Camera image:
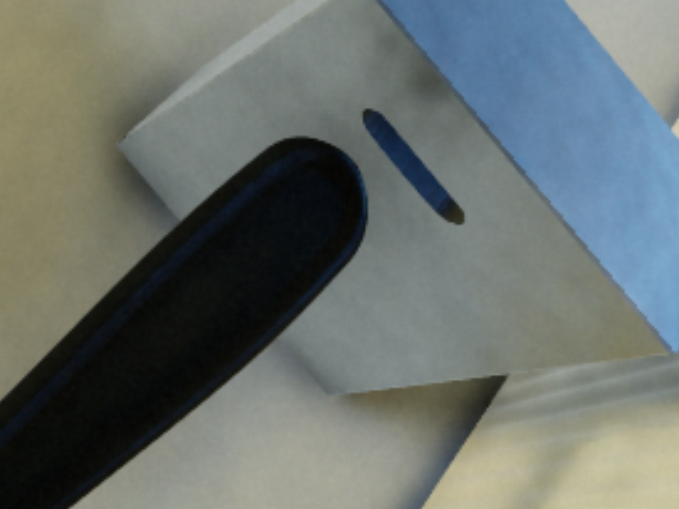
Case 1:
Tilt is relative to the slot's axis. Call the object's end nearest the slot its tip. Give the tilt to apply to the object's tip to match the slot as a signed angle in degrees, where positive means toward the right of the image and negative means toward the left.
-3.9°
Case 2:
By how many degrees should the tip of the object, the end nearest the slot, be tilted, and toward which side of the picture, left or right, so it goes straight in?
3.9° to the left
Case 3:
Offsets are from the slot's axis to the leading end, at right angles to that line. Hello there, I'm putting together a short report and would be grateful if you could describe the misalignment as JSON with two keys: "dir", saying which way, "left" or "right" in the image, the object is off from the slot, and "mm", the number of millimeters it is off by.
{"dir": "left", "mm": 6.8}
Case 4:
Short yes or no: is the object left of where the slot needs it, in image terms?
Yes
